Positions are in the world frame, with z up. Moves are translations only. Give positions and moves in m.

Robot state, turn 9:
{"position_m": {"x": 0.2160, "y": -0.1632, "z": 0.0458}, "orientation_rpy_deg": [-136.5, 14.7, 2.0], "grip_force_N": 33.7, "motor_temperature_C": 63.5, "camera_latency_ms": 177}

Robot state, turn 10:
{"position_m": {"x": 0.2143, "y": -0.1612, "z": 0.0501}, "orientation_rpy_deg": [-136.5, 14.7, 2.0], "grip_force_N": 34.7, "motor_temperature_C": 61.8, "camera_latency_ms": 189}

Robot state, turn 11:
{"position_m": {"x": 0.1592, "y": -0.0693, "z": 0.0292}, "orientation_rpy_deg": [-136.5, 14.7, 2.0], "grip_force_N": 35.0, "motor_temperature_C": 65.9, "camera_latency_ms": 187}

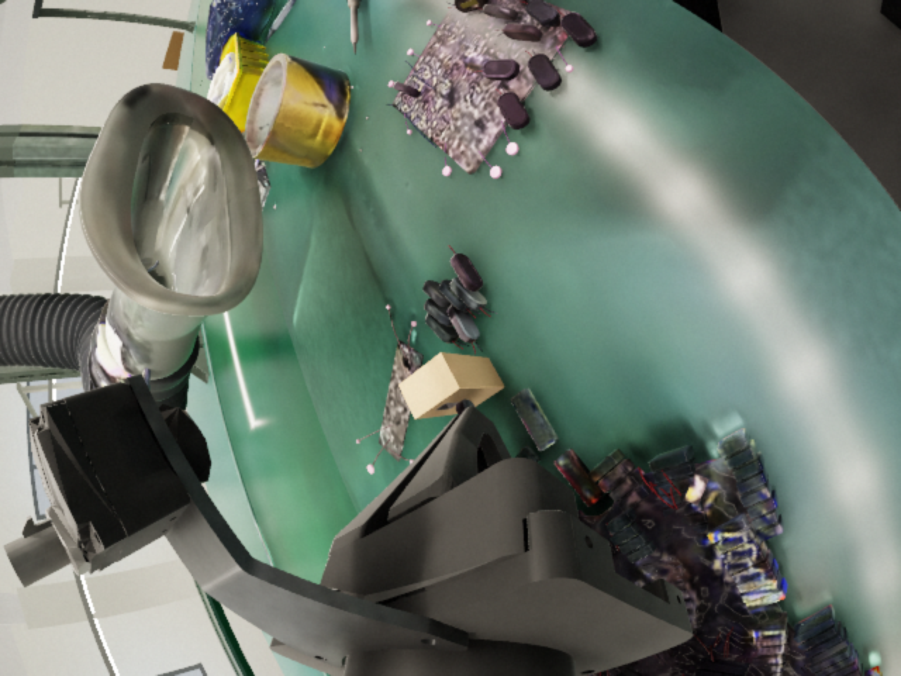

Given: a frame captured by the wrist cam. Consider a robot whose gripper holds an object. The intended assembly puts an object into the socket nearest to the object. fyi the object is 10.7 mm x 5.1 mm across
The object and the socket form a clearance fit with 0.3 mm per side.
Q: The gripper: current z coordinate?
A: 0.0292 m
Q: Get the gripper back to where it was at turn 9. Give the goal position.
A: {"x": 0.2160, "y": -0.1632, "z": 0.0458}
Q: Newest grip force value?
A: 35.0 N
